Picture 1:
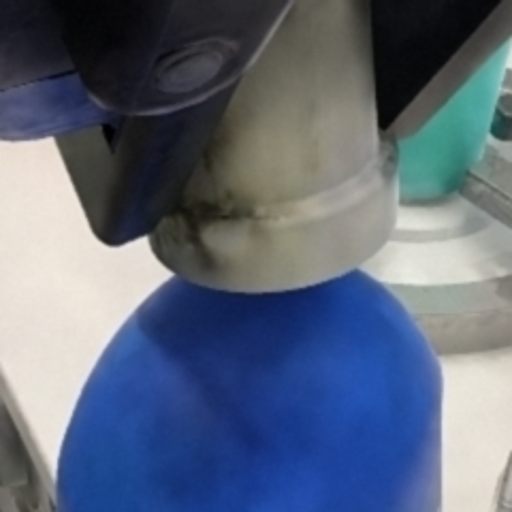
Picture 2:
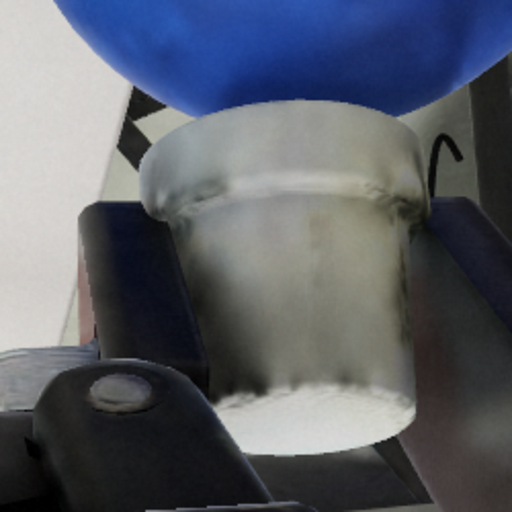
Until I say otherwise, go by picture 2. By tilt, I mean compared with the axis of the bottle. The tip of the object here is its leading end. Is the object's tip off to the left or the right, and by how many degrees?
The left, 2°
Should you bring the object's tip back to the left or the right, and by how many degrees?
The right, 2°
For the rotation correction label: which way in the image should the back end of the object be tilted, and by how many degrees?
Left, 2°
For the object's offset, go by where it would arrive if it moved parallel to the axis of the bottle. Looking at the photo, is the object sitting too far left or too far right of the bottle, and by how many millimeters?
Too far left, 5.6 mm
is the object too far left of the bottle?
yes
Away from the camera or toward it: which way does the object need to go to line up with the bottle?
toward
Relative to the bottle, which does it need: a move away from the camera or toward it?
toward
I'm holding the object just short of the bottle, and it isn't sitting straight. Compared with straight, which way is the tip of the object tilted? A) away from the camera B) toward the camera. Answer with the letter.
B
